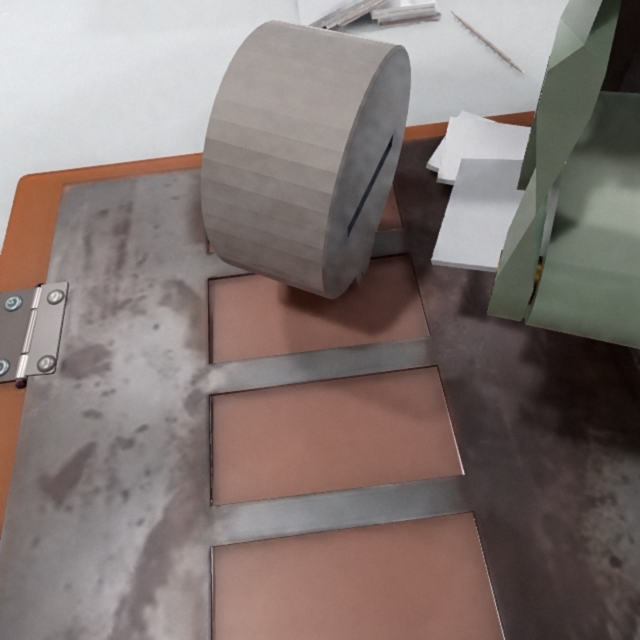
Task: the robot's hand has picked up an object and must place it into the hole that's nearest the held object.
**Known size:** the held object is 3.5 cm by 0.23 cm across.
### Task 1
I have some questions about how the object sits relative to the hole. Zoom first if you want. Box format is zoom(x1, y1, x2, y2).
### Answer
zoom(310, 80, 570, 340)
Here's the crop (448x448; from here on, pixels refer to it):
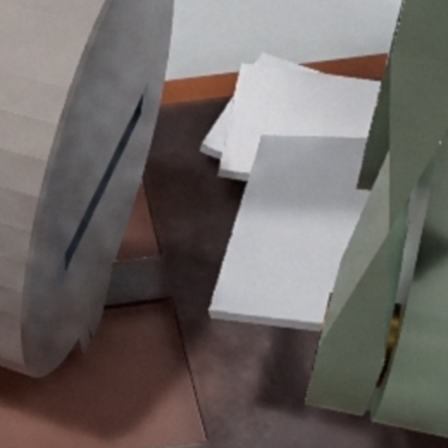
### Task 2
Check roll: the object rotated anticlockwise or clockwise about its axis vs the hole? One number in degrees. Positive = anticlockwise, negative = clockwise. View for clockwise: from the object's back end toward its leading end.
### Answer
6
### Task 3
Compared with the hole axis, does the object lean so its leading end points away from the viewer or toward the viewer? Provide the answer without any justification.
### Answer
away
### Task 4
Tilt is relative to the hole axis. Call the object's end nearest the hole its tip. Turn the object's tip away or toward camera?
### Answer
toward
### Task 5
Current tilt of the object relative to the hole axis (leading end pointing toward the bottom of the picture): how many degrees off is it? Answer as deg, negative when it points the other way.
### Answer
11
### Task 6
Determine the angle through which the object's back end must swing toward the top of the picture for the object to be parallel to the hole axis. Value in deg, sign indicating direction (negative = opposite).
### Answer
-11
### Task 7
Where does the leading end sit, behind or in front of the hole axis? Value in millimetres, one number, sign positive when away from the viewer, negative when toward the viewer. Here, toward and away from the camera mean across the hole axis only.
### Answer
1.3
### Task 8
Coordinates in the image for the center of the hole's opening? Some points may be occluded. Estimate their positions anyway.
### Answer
[105, 179]
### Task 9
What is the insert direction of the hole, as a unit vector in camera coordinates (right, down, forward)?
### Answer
[-0.92, -0.32, 0.22]
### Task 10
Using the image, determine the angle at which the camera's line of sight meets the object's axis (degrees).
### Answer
78 deg
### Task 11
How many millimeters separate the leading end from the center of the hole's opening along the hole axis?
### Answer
22.6 mm
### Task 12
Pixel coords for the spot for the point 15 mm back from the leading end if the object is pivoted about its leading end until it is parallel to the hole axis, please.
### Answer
[329, 248]
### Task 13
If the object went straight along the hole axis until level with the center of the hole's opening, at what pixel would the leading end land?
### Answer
[105, 186]
